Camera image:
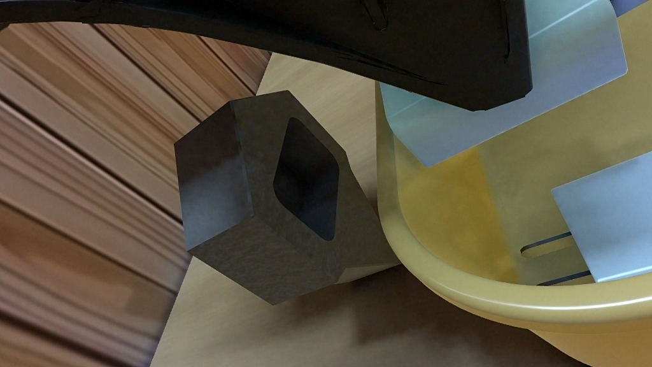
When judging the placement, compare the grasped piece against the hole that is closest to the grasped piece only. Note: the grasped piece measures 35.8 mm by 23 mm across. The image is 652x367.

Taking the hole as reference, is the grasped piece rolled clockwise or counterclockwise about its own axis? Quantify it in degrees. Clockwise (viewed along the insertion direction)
10 degrees counterclockwise

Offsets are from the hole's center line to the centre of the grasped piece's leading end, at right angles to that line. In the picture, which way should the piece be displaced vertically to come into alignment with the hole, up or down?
Down

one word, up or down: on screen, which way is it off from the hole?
up

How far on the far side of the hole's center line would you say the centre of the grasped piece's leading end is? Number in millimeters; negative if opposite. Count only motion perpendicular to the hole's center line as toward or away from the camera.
-1

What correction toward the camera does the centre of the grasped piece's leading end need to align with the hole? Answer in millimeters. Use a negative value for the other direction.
-1

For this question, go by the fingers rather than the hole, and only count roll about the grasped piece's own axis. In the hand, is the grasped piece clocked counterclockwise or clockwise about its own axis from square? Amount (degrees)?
8 degrees counterclockwise
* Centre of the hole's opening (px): x=311, y=175
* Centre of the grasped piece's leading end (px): x=400, y=107
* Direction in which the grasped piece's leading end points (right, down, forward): [-0.78, 0.41, 0.48]
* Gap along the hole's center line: 37 mm
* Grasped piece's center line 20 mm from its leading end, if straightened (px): x=467, y=68
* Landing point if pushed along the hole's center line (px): x=302, y=163
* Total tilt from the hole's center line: 0 degrees
